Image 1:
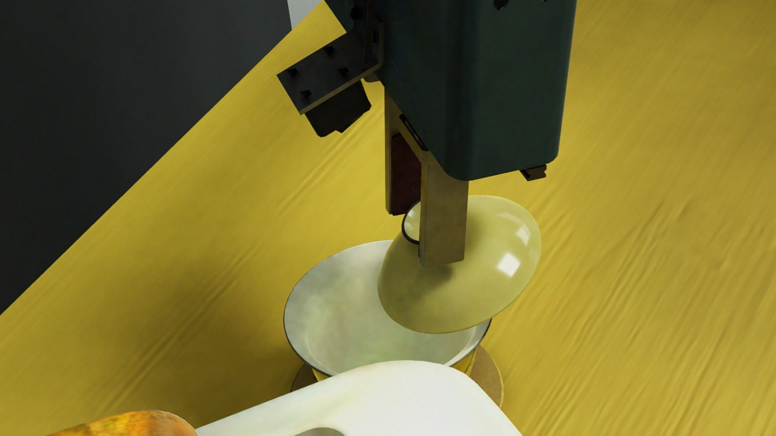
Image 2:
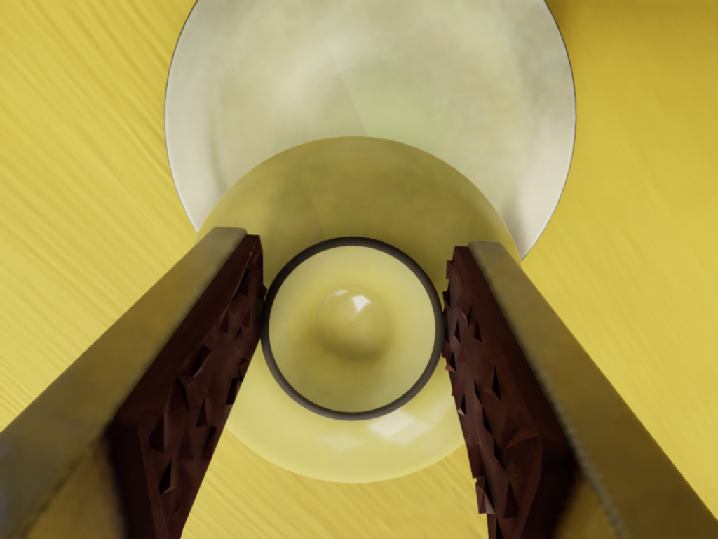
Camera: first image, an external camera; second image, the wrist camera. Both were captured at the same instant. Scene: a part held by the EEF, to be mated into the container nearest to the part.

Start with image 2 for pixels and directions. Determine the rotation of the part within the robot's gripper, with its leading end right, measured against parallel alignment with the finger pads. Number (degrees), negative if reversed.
-0.5
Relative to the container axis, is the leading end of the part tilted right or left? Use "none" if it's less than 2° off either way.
none
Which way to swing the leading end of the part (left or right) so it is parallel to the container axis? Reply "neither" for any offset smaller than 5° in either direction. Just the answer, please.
neither
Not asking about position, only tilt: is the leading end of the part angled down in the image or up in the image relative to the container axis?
Down
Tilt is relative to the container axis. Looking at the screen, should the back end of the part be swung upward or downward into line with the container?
downward
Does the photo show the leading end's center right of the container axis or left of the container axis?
Left
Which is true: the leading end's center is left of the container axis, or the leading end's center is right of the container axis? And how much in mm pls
Left, 2.7 mm
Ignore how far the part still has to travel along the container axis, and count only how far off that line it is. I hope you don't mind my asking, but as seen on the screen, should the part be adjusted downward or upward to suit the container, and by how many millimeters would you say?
Upward, 33.3 mm
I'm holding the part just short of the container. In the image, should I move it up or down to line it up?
up
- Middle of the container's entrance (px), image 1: (388, 308)
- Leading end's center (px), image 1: (458, 264)
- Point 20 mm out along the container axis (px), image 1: (383, 273)
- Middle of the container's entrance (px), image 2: (367, 147)
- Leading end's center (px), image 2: (354, 309)
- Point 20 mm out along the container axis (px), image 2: (367, 155)
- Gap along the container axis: 12.8 mm
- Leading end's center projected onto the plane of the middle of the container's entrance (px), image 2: (355, 287)
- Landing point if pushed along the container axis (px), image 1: (460, 286)
